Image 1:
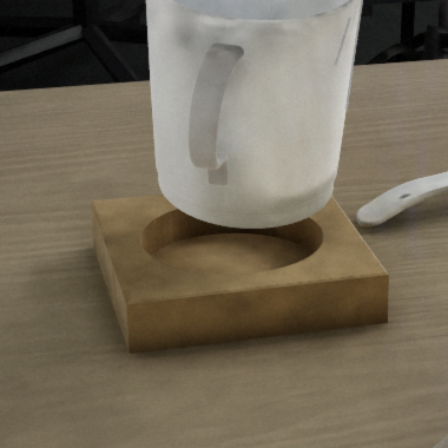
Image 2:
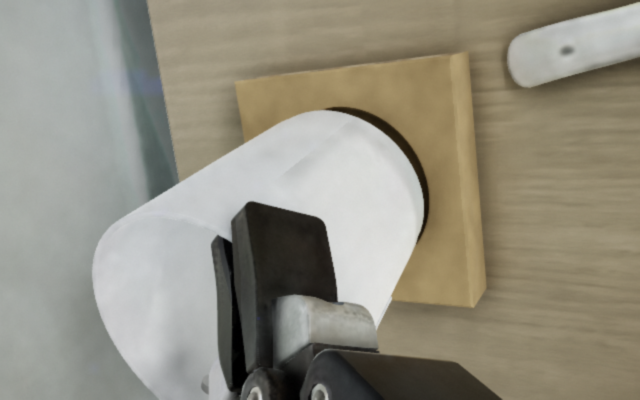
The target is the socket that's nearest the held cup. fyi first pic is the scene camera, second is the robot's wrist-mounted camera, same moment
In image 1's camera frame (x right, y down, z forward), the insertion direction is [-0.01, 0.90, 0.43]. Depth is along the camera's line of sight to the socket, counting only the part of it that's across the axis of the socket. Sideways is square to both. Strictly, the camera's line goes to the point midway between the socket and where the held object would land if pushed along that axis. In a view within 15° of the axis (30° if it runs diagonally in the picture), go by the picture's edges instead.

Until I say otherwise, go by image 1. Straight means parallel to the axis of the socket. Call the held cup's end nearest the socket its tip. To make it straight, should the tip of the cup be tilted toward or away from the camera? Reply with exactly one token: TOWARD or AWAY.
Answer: TOWARD

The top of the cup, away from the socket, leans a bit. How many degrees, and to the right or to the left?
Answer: 3° to the right

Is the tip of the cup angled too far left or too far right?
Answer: Too far left

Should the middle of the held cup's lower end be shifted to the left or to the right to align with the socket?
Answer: left

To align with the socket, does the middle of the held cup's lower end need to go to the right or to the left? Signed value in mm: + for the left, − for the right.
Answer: 5.5

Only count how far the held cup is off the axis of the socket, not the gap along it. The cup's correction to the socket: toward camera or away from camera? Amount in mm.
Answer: Toward camera, 5.5 mm.

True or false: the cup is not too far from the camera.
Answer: False
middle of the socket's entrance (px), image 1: [232, 235]
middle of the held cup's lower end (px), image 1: [246, 181]
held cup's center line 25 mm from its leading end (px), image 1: [248, 122]
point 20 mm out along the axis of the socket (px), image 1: [231, 185]
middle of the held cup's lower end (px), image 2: [338, 194]
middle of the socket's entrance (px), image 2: [347, 191]
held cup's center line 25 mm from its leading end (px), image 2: [307, 227]
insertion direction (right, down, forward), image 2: [0.48, -0.28, 0.83]
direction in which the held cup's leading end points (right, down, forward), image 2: [0.43, -0.44, 0.78]
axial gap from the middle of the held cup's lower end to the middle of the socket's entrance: 19.3 mm
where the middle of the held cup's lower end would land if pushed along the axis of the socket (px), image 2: [360, 180]
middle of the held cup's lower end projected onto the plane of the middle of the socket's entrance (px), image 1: [247, 229]

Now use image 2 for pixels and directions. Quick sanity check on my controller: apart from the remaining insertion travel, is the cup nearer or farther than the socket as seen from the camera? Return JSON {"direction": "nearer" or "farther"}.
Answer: {"direction": "nearer"}

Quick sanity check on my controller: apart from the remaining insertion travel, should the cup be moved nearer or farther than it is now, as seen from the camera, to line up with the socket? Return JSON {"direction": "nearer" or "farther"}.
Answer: {"direction": "farther"}
